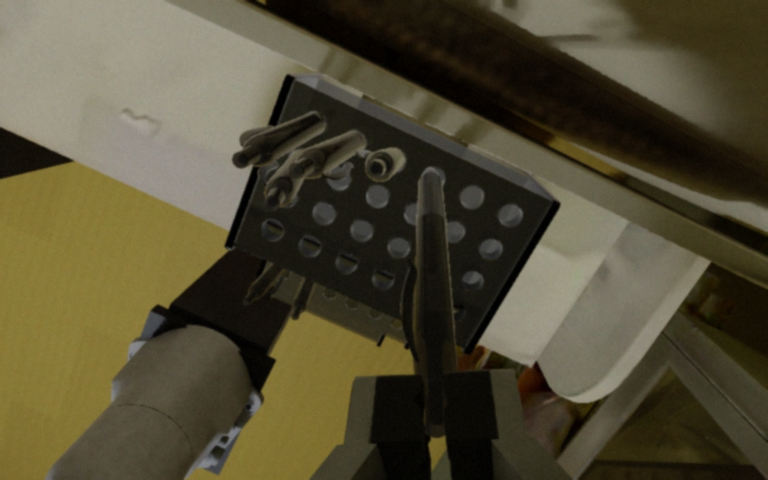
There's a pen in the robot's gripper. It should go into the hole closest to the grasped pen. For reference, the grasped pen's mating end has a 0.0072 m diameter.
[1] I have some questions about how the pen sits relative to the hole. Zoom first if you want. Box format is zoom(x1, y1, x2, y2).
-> zoom(370, 110, 470, 210)
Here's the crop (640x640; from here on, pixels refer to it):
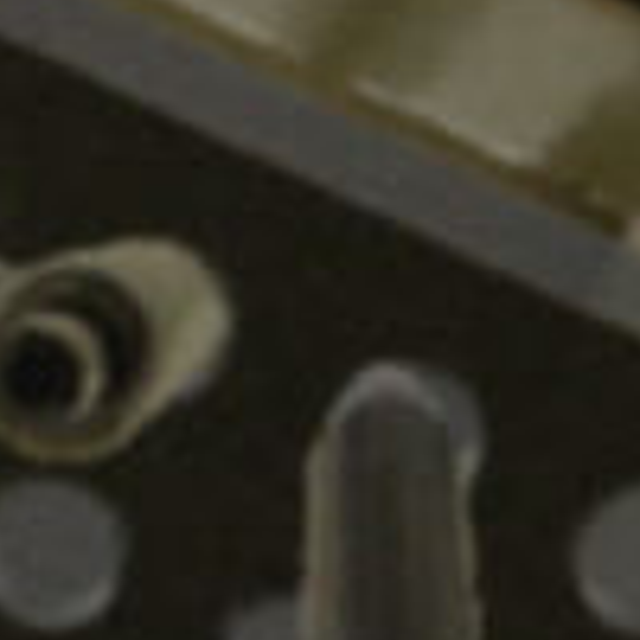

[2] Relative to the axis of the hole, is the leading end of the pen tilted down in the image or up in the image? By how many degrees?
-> up, 11°

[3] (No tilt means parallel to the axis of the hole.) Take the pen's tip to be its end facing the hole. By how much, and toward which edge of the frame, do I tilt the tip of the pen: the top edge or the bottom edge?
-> 11° toward the bottom edge
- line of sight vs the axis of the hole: 11°
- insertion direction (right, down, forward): [0.07, -0.31, 0.95]
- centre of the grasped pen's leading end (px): (383, 385)
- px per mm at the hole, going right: 13.6
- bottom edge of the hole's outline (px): (401, 518)
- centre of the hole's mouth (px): (403, 445)

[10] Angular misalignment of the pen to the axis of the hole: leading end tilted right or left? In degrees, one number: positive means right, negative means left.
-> 0

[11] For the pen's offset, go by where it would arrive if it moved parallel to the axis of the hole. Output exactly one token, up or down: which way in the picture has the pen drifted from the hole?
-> up
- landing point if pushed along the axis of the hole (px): (381, 365)
